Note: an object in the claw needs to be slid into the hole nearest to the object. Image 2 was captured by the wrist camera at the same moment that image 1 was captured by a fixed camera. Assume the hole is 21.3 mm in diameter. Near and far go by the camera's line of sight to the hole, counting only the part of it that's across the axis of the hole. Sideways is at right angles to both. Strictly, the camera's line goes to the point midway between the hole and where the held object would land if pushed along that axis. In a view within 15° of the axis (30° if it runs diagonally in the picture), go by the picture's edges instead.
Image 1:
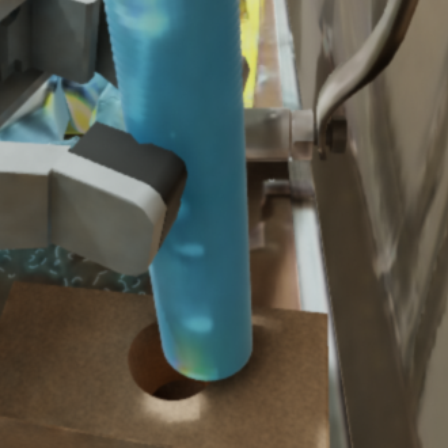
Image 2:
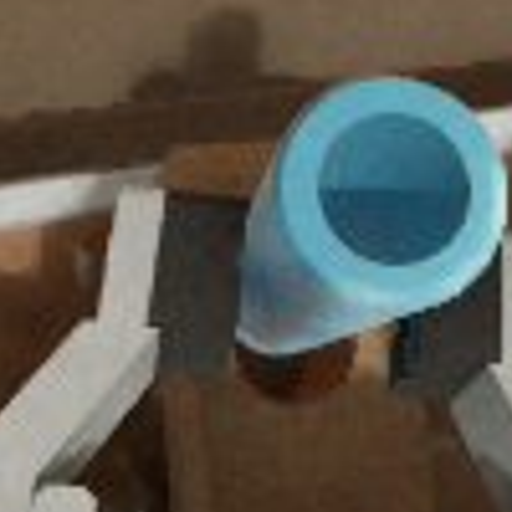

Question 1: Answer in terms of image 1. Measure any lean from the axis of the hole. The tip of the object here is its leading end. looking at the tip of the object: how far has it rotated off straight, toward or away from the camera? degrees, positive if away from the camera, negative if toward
-8°
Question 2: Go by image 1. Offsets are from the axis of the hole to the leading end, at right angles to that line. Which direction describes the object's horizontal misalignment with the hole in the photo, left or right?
Right
